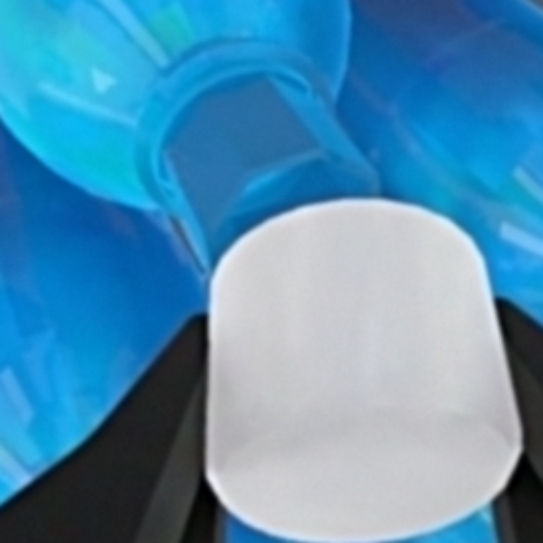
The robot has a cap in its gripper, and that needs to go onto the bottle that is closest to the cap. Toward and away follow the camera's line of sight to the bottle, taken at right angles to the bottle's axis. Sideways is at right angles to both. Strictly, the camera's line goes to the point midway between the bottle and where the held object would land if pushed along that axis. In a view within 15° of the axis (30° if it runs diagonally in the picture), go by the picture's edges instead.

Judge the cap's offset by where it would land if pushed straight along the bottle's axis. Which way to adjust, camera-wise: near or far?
Far.

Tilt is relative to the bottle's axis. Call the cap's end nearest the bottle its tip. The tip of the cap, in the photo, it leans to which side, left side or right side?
right
